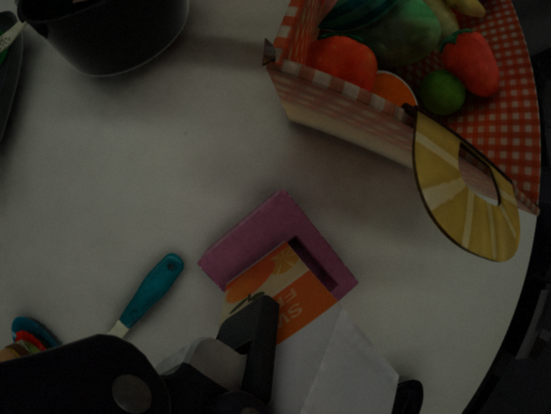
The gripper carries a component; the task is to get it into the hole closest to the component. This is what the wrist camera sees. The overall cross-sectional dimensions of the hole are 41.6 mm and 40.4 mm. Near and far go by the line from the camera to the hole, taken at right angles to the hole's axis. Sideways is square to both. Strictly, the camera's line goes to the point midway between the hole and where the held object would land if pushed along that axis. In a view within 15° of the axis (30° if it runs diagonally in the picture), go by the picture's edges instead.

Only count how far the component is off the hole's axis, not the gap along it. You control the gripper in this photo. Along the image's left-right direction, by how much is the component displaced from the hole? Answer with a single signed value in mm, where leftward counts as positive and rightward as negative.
+7.0 mm
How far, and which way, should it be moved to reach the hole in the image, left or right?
7.0 mm right
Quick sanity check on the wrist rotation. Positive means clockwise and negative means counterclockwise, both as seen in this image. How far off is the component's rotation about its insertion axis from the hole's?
2°
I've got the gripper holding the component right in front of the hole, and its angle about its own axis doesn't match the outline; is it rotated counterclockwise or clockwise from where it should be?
It's rotated 2° clockwise from where it should be.
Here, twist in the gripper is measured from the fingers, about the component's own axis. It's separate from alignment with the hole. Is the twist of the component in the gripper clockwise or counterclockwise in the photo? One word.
clockwise
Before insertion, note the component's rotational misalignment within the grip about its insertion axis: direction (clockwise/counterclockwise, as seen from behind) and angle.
Clockwise, 6°
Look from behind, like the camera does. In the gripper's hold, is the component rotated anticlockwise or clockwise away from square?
It's rotated clockwise by 6 degrees.
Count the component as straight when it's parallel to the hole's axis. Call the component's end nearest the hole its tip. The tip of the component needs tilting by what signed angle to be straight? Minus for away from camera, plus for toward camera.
-2°
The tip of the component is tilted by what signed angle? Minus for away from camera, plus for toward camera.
+2°
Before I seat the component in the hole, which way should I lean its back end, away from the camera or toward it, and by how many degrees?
Toward the camera, by 2 degrees.
